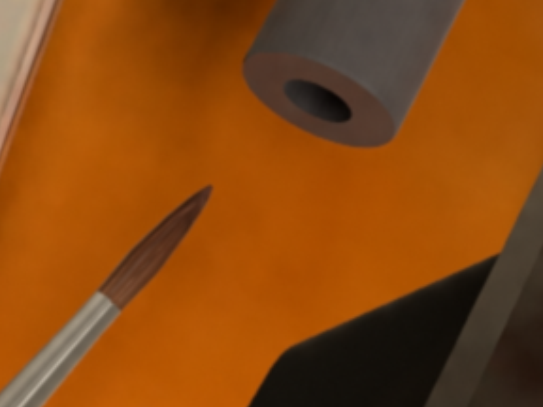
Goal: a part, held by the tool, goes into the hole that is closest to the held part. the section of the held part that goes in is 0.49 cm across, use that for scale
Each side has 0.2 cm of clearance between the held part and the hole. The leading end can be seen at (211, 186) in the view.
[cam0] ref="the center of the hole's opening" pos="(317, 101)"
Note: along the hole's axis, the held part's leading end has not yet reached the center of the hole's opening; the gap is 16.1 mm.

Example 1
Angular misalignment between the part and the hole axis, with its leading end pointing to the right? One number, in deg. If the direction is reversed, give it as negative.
+12.8

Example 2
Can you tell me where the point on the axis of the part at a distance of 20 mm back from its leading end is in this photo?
(100, 311)

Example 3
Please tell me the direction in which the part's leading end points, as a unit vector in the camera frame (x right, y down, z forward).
[0.67, -0.72, 0.18]

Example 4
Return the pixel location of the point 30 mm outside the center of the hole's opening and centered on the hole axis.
(204, 314)

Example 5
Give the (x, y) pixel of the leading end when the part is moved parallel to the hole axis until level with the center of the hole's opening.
(271, 75)

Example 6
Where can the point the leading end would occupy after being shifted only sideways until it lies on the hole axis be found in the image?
(258, 212)
